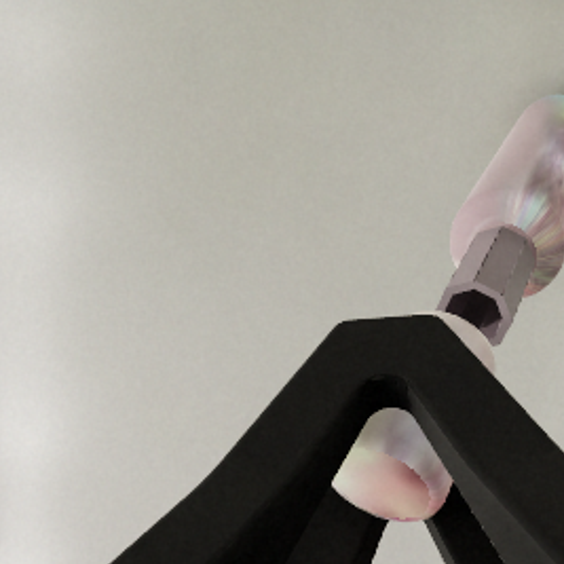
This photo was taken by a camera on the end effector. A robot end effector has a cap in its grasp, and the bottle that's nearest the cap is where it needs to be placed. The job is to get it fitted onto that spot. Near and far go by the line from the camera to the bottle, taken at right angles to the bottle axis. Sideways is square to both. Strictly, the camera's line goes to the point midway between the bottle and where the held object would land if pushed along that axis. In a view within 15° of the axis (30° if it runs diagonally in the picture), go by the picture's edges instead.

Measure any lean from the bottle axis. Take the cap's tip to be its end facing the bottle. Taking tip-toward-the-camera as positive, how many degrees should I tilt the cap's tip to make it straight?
-12 degrees
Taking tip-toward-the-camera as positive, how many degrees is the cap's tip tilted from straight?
12 degrees
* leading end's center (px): [443, 352]
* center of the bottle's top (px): [473, 316]
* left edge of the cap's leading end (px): [392, 327]
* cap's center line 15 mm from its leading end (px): [409, 423]
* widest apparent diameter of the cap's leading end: 113 px
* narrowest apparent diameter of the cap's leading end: 79 px
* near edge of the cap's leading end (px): [461, 314]
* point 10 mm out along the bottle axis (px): [458, 347]
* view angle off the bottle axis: 31°
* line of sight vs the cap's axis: 46°
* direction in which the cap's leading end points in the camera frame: [0.33, -0.69, 0.64]
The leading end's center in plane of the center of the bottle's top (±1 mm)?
no
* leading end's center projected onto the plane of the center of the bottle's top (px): [463, 312]
